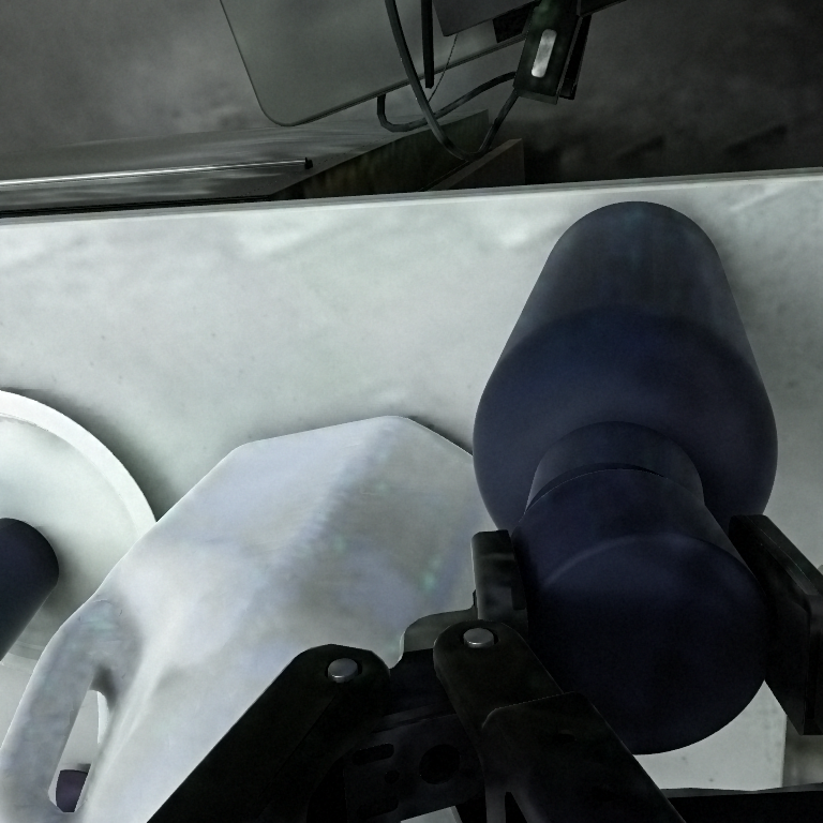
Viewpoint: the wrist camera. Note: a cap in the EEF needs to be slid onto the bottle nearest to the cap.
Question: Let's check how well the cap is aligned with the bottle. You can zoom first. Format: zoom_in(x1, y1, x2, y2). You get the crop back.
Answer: zoom_in(420, 400, 790, 770)
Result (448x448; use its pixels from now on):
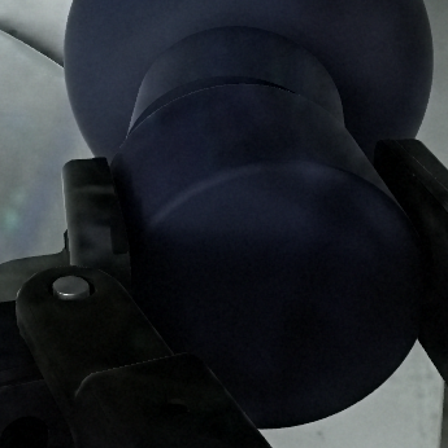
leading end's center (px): [233, 205]
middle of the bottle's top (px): [232, 178]
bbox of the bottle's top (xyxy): [121, 76, 350, 273]
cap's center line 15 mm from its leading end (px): [253, 255]
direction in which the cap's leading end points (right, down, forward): [0.01, -0.32, 0.95]
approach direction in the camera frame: [0.24, -0.36, 0.90]
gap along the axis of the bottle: 5.5 mm
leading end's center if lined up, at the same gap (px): [231, 195]
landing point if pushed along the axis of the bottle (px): [234, 187]
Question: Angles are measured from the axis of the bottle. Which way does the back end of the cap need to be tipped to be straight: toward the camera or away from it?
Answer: The back end needs to be tipped away from the camera.
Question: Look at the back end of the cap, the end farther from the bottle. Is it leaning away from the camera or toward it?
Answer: Toward it
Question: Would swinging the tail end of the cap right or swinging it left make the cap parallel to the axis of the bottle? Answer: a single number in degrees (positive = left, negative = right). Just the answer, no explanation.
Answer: +12.9
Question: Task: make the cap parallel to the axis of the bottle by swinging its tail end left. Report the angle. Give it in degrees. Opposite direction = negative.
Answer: +12.9
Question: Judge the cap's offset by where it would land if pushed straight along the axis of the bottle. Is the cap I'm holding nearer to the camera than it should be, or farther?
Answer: It's farther than it should be.
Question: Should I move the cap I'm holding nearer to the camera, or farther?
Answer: I should move it nearer.
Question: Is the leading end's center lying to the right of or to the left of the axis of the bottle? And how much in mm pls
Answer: 0.3 mm right
